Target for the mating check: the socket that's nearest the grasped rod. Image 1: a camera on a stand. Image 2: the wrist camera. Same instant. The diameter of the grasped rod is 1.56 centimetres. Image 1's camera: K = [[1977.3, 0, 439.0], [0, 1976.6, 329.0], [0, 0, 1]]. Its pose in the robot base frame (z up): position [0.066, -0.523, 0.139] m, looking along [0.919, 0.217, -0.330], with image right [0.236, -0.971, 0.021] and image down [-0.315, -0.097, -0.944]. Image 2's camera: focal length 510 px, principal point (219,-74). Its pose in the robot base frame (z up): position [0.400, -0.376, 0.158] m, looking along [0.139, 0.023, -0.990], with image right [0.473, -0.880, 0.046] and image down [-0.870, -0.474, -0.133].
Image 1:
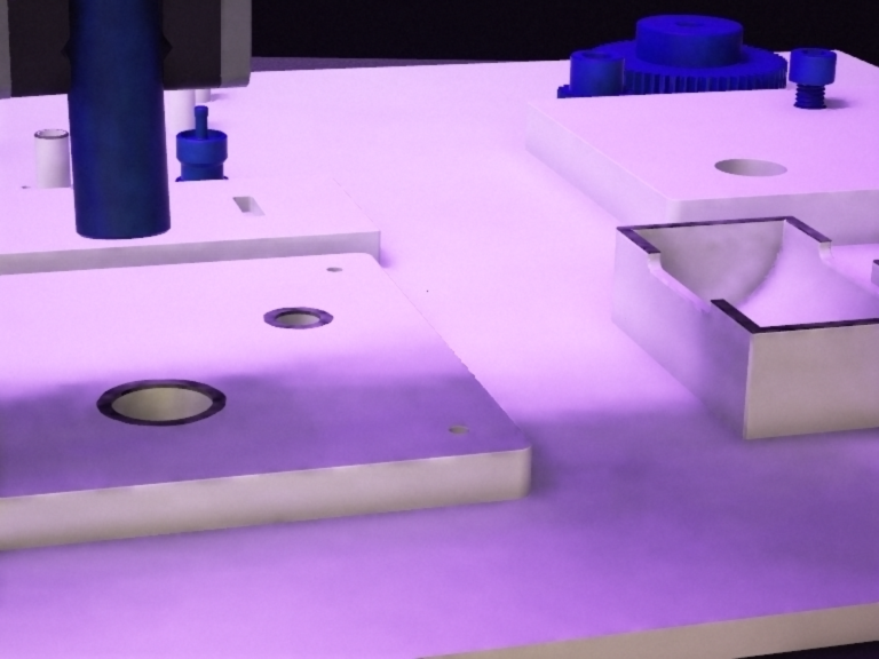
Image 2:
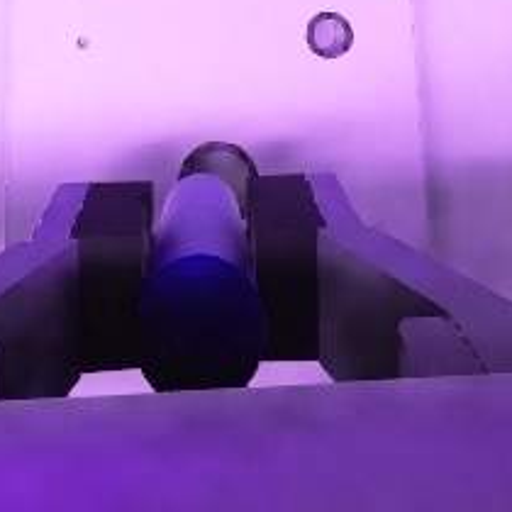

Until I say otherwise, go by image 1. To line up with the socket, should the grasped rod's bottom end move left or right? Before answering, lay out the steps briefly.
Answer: Leading end at (123,232), socket at (162,401)
Gap along the axis ≈ 28.9 mm
Pushed straight in, it lands at (129,394)
Its miss has a component of 32.8 px left
Scale that way ≈ 5.93 px/mm
Offset = 32.8 / 5.93 = 5.5 mm
Answer: Right
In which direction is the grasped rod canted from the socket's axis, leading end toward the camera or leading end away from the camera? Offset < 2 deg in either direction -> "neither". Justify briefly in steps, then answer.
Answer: If it were straight, the grasped rod would be seen about 74° from end-on
It's seen about 81° from end-on
Its rear end leans 81 - 74 = 7° away from the camera, so its leading end points toward the camera
Answer: Toward
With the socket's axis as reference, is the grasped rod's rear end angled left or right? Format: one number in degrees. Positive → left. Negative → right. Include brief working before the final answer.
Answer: Leading end at (123,232)
30 mm back along its center line: (113,50)
If it were straight, that would be at (118,53)
The difference has a component of 5.0 px left
At about 6.24 px/mm, that's 5.0 / 6.24 = 0.8 mm
Its rear end leans asin(0.8 / 30) = 2° that way, so its leading end points right
Answer: 2
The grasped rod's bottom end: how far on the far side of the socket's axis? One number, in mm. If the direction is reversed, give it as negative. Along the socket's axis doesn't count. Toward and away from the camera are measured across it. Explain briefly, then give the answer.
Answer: Image 1: leading end at (123,232), socket at (162,401)
Image 2: leading end at (200,213), socket at (218,184)
Let g be the gap along the axis, d the offset away from image 1's camera, and s the offset to the right in image 1
s ≈ -5.5 mm
In image 1 it looks 28.4 mm out along the axis: 0.93 g + 0.36 d = 28.4
In image 2 it looks 4.7 mm out along the axis: 0.33 g - 0.92 d + 0.22 s = 4.7
Solving: g = 29.0 mm, d = 4.0 mm
Answer: 4.0
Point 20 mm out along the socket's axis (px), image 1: (159,289)
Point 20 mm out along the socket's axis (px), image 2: (223,217)
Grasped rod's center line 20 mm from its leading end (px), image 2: (200,246)
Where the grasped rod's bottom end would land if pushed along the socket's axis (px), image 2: (199,167)
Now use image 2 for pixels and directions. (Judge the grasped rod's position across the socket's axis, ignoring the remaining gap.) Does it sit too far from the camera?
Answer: No.
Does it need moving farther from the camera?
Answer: Yes.
